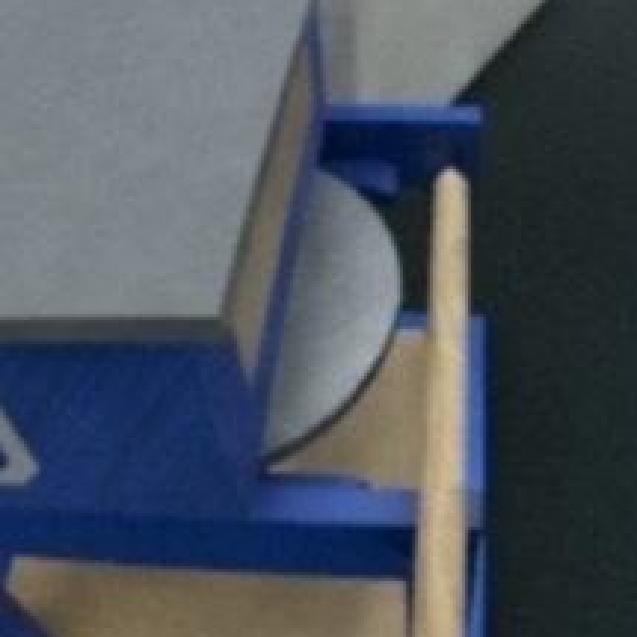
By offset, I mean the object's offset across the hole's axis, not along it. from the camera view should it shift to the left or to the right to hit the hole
to the left
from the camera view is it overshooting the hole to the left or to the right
to the right
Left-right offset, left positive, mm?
-3.2 mm
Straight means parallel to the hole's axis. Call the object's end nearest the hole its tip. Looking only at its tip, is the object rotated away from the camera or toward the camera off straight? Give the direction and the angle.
Away from the camera, 7°
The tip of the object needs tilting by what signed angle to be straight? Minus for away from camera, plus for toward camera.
+7°
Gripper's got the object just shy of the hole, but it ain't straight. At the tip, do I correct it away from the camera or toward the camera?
Toward
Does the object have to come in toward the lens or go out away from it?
out
